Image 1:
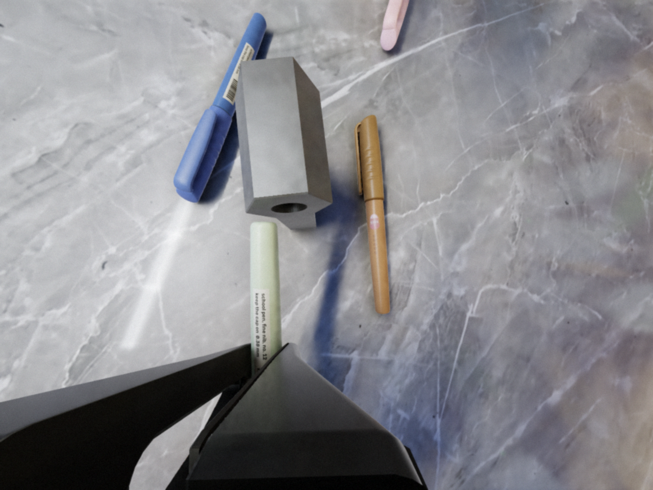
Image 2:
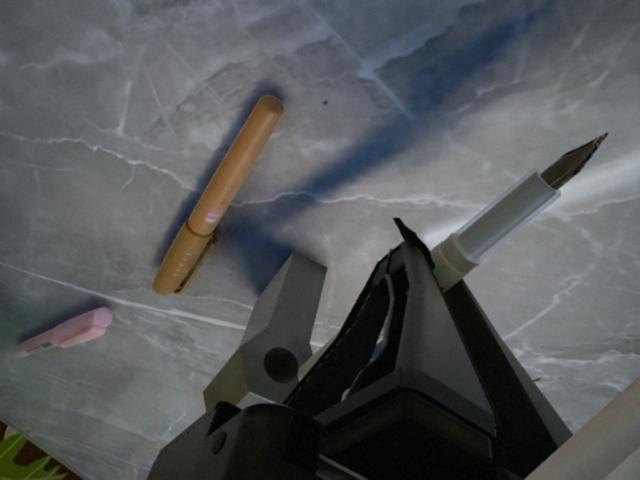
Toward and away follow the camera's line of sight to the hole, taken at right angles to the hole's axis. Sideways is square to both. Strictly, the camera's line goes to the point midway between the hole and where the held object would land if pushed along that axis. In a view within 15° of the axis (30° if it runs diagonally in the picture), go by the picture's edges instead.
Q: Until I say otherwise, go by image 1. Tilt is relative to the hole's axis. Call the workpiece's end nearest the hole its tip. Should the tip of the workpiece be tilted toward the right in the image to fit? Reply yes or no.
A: no
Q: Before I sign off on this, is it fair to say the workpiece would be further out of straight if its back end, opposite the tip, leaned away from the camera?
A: Yes
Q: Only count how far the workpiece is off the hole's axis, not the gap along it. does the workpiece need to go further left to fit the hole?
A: no
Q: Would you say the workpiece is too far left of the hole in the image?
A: Yes
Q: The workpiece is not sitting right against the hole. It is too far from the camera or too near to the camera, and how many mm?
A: Too near to the camera, by 2.0 mm.
